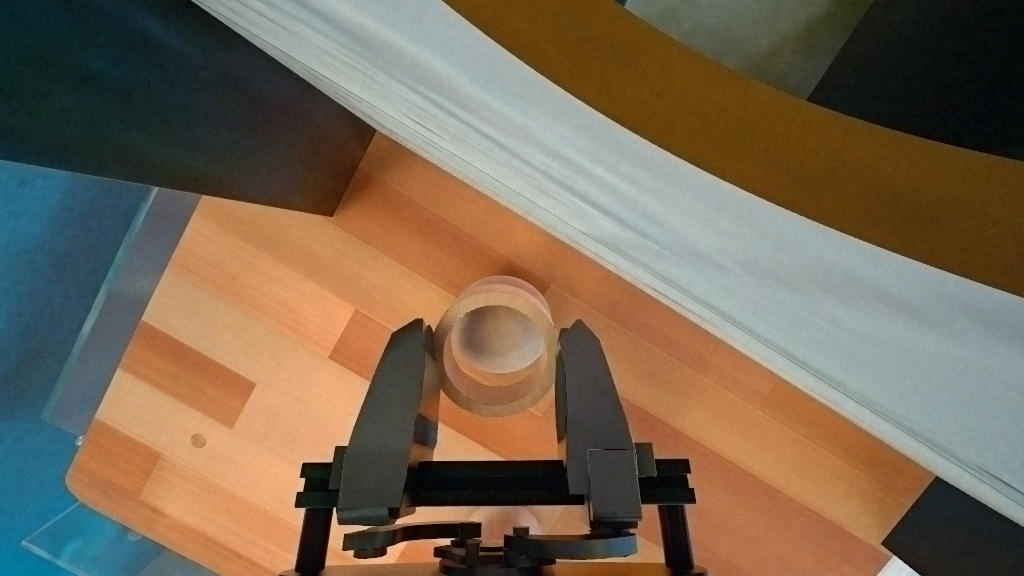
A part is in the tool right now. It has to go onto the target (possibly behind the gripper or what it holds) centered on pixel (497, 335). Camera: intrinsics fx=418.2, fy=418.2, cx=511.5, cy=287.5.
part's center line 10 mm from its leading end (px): (496, 350)
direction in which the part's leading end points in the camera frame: [0.01, -0.15, 0.99]
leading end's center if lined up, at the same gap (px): (496, 342)
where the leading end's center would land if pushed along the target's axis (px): (498, 335)
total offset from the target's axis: 0.3 mm
